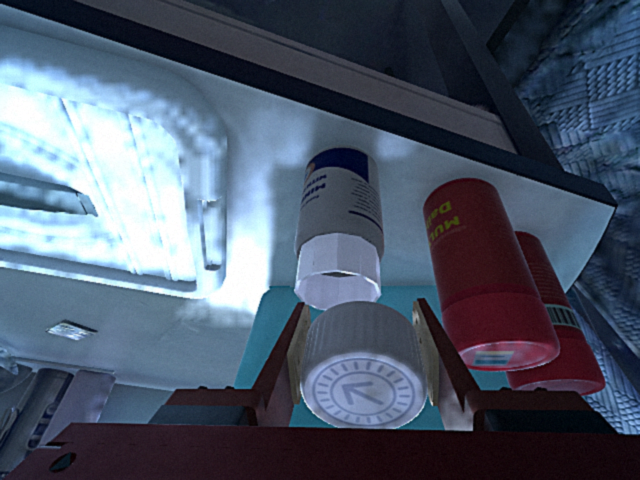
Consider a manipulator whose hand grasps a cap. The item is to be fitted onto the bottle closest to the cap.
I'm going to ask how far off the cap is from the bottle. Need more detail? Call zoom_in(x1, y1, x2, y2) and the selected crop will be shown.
zoom_in(230, 190, 490, 450)
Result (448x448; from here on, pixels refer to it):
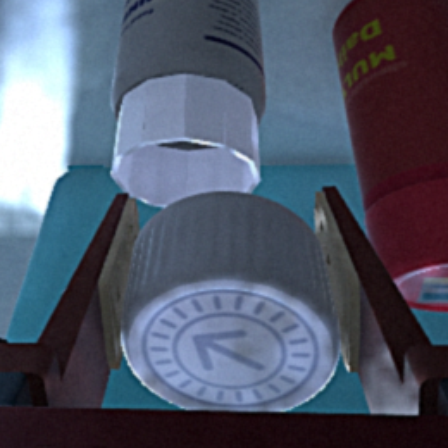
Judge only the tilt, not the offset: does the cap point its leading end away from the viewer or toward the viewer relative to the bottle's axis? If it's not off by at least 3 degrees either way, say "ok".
Away
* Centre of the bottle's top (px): (184, 178)
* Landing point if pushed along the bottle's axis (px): (225, 180)
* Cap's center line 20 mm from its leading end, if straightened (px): (227, 356)
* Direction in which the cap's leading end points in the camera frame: [0.10, -0.45, 0.89]
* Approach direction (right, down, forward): [0.07, -0.79, 0.61]
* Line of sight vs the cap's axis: 45 degrees
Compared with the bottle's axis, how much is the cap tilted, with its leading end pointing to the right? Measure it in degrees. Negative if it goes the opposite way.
1
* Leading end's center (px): (226, 266)
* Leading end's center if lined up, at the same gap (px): (181, 264)
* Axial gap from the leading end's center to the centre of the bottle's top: 23.7 mm
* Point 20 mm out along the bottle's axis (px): (181, 249)
